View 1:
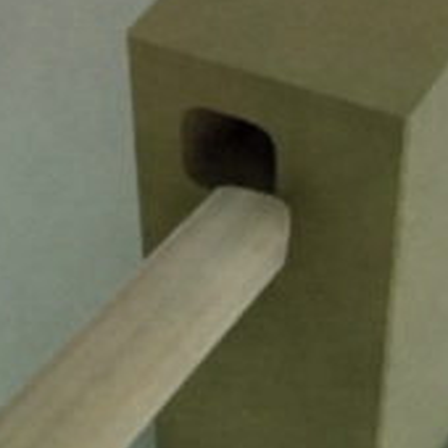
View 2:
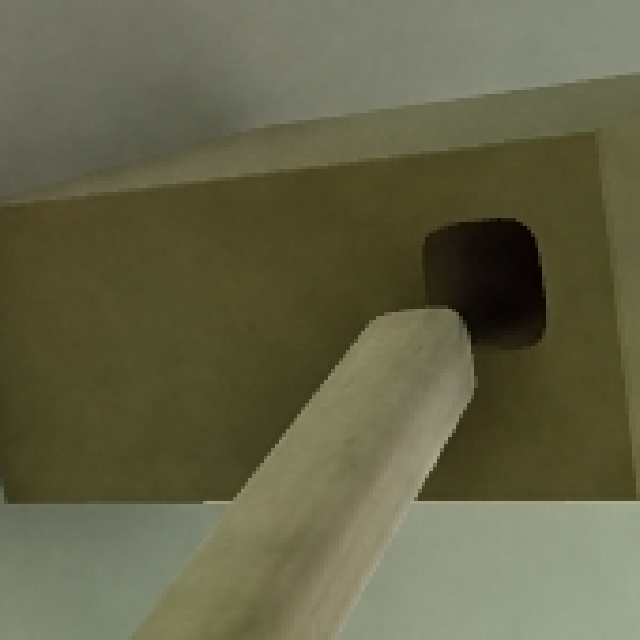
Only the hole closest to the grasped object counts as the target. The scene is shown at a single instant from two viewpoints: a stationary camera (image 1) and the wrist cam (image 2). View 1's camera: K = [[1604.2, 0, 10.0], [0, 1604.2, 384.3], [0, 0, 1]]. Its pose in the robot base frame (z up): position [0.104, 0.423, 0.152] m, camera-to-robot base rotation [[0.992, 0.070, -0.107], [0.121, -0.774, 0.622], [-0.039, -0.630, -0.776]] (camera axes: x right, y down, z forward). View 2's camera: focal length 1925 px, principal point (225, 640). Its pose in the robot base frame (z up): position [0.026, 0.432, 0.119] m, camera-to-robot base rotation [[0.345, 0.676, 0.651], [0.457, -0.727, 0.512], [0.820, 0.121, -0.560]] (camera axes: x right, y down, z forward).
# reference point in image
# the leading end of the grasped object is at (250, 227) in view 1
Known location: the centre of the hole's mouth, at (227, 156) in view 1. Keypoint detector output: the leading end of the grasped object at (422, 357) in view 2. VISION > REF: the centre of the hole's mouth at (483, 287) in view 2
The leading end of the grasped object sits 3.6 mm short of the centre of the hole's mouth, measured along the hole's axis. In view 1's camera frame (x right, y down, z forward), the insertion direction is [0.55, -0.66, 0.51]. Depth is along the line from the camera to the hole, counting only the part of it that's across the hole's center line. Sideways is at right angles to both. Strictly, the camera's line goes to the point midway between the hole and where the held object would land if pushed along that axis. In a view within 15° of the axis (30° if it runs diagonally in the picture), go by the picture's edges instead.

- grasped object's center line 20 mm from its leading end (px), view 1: (157, 327)
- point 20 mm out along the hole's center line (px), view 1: (111, 298)
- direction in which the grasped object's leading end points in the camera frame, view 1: [0.48, -0.47, 0.74]
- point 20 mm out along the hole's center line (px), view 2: (340, 352)
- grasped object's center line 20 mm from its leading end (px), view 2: (359, 452)
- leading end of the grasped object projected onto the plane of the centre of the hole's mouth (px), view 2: (445, 346)
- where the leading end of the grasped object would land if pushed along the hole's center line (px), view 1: (269, 202)
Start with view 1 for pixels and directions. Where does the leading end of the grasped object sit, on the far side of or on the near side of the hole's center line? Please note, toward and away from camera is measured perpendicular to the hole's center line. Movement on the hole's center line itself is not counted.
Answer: far side
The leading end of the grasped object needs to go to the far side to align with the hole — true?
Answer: no
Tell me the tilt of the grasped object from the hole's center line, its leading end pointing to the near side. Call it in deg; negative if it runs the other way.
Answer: -17.3
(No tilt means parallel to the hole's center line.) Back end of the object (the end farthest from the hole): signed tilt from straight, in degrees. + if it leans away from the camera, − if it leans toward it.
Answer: -17.3°
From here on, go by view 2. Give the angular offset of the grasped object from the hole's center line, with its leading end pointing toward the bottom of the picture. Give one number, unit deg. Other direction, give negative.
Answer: -10.4
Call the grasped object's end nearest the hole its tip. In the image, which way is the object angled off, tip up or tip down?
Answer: Tip up
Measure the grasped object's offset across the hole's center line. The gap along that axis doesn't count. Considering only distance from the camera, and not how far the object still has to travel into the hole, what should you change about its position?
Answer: Move it closer to the camera
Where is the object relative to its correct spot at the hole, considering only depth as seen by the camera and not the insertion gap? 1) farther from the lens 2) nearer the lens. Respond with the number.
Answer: 1
